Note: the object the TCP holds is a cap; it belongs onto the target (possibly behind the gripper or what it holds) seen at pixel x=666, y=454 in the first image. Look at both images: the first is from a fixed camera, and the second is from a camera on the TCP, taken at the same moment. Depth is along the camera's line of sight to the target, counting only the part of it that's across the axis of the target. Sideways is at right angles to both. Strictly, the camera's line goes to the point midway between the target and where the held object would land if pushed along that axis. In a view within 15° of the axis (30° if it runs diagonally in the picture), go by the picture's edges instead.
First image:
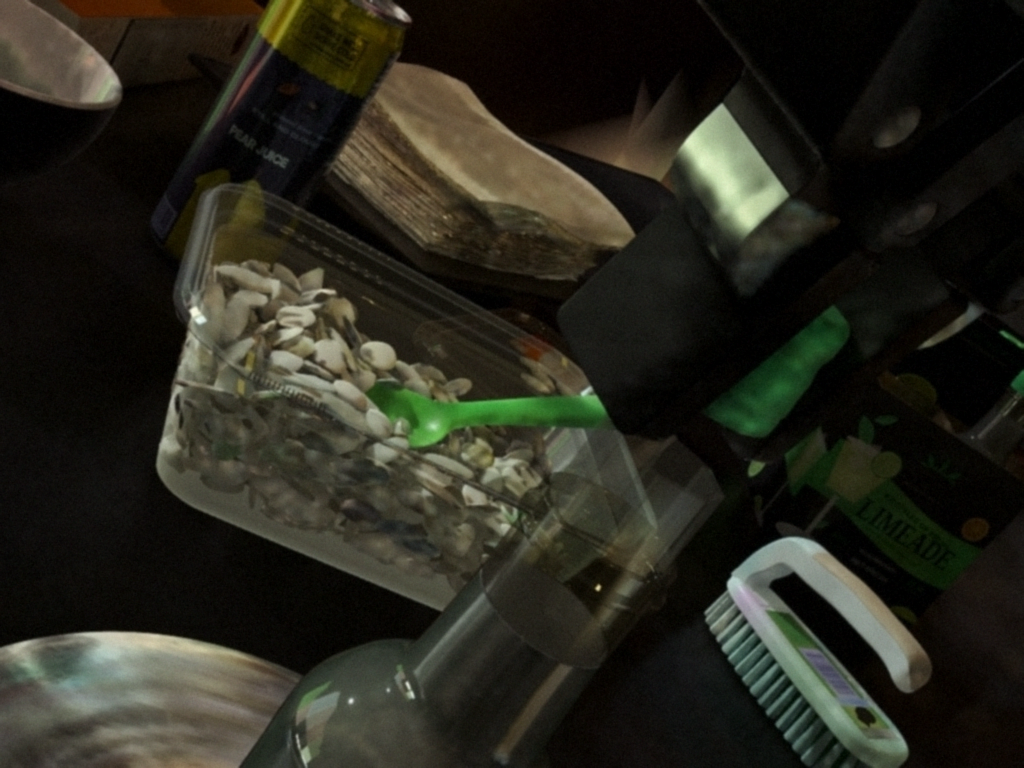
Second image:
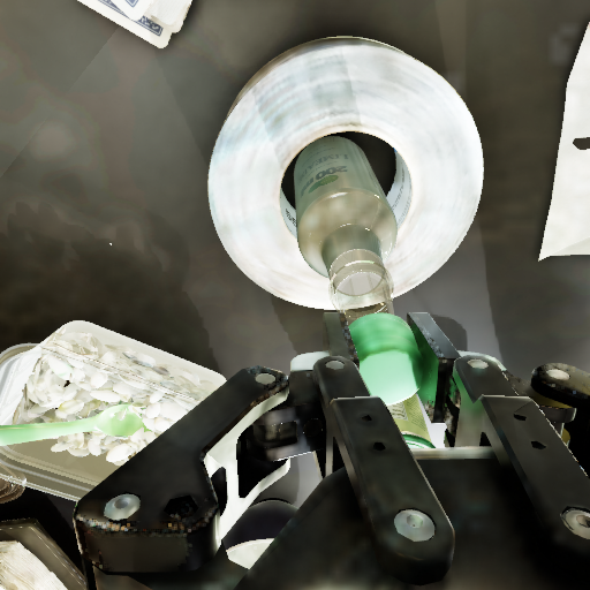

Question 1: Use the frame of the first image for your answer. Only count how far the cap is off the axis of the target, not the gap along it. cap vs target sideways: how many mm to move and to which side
3.3 mm, right
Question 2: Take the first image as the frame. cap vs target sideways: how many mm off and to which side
3.3 mm, left
